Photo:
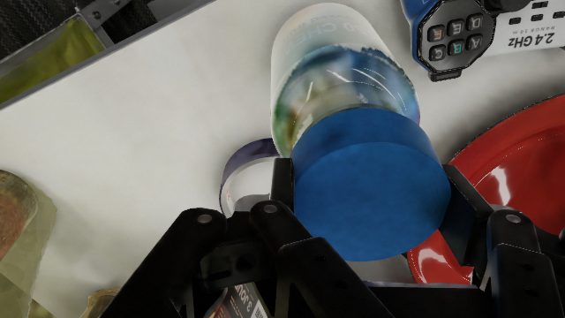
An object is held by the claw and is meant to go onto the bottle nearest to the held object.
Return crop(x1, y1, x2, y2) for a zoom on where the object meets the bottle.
crop(210, 30, 460, 280)
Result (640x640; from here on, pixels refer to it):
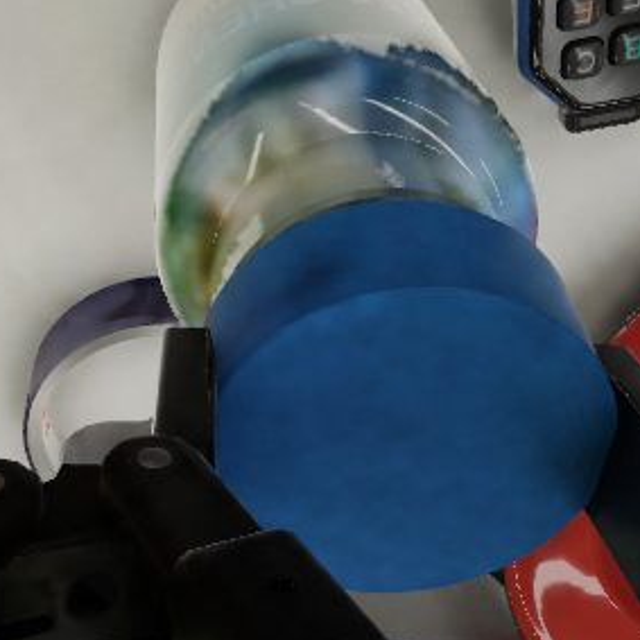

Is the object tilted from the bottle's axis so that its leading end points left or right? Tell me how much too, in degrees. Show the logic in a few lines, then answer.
Leading end at x=383, y=362
20 mm back along its center line: x=402, y=448
If it were straight, that would be at x=407, y=442
The difference has a component of 6.4 px left
At about 7.04 px/mm, that's 6.4 / 7.04 = 0.9 mm
Its tail end leans asin(0.9 / 20) = 3° that way, so its leading end points right
Answer: 3 degrees right

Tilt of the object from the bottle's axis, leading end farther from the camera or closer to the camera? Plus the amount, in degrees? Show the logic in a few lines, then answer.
If it were straight, the object would be seen about 37° from end-on
It's seen about 40° from end-on
Its tail end leans 40 - 37 = 3° farther from the camera, so its leading end points closer to the camera
Answer: 3 degrees closer

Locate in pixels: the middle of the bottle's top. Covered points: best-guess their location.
x=372, y=331

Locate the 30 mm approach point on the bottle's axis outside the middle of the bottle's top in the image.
x=408, y=449

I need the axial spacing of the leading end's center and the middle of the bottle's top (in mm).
7.0

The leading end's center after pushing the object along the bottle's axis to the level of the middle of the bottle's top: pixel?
x=375, y=338

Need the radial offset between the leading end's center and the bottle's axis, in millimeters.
1.5
